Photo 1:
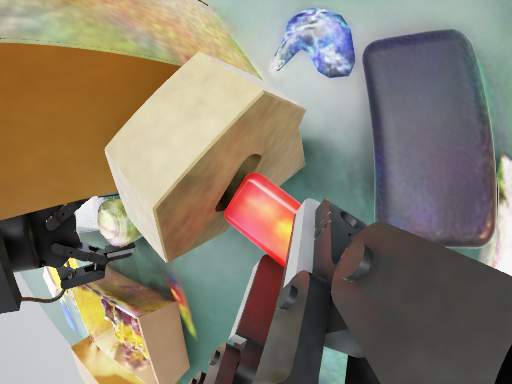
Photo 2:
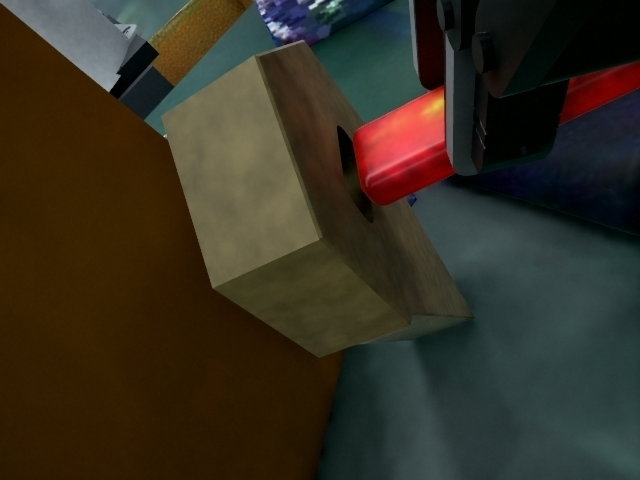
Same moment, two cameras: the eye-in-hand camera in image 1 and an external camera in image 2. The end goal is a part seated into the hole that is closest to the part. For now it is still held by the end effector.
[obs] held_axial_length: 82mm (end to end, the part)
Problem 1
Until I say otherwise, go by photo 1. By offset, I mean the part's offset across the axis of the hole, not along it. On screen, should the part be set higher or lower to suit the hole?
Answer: higher
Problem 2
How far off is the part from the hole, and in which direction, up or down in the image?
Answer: 2.8 mm down
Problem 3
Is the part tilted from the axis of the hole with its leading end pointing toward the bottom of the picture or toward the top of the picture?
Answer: Down
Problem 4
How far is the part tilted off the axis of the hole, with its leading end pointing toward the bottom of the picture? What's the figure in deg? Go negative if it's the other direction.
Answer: 3
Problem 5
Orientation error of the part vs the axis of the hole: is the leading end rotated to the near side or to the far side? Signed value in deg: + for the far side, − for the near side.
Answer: -1
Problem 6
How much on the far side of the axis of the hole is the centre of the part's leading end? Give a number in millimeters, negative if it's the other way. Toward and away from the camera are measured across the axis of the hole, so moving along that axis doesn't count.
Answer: -0.4
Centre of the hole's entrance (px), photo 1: [237, 184]
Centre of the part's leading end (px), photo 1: [237, 193]
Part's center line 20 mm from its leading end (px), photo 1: [277, 225]
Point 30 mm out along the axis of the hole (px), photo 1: [296, 235]
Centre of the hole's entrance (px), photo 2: [354, 172]
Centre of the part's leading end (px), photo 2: [360, 171]
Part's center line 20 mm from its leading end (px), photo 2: [429, 136]
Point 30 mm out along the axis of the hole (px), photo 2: [458, 120]
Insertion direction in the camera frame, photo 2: [-0.84, 0.38, 0.38]
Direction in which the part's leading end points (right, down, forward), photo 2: [-0.86, 0.39, 0.33]
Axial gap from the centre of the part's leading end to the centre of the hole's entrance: 2.2 mm
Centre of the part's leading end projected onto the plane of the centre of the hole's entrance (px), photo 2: [352, 174]
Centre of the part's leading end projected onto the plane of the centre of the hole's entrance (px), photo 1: [233, 189]
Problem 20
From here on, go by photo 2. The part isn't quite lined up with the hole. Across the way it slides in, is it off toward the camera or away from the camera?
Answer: toward
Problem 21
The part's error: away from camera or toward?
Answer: Toward the camera.
